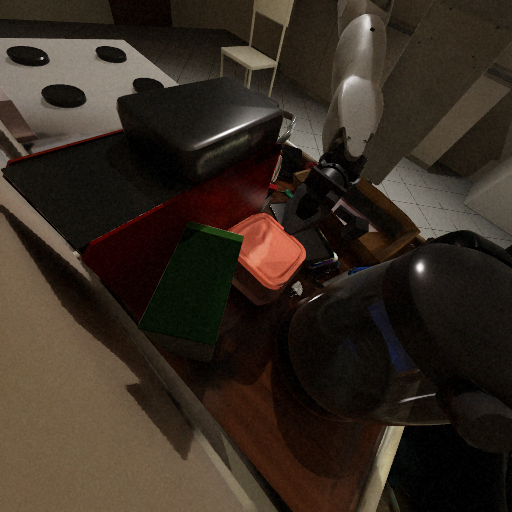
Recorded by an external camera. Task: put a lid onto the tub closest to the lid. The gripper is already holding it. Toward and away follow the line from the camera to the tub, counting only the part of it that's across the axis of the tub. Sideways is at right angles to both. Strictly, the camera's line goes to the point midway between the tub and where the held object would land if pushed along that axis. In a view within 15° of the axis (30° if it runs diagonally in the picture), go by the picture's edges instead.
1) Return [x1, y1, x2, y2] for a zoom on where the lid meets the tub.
[190, 210, 330, 350]
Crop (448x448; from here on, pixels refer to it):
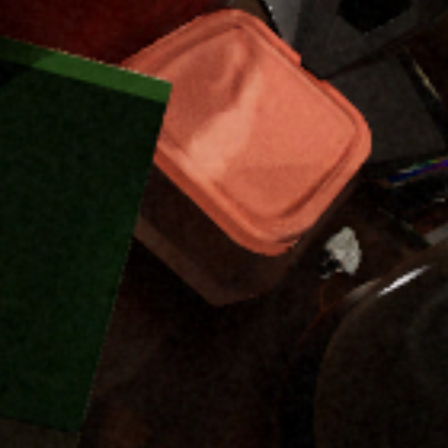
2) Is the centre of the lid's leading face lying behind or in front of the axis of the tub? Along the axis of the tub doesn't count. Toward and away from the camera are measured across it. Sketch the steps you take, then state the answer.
Lower end at (245, 121), tub at (236, 166)
Gap along the axis ≈ 17.6 mm
Pushed straight on, it lands at (236, 141)
Its miss has a component of 22.4 px away from the viewer
Scale that way ≈ 1.76 px/mm
Offset = 22.4 / 1.76 = 12.7 mm
Final answer: Behind
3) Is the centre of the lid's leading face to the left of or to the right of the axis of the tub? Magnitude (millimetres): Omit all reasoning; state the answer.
5.2 mm left
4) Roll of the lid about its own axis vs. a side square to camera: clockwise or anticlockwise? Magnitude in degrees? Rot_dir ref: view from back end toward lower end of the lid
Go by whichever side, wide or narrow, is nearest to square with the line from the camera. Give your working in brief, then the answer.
Across its lower end, its midline runs from (163, 43) to (330, 202)
Square to the camera, that would run from (154, 49) to (336, 193)
So it's rolled about 7° clockwise
Final answer: 7° clockwise
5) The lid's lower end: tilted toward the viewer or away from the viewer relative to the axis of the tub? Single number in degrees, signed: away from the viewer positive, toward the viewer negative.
-10
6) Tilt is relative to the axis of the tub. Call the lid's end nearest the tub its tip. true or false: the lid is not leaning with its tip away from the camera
true
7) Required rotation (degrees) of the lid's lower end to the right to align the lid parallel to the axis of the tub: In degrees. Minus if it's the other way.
10
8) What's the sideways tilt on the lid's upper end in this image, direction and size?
Right, 10°
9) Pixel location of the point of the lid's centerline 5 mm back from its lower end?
(250, 114)
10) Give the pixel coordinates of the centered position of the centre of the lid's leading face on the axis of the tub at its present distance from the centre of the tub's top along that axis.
(246, 147)
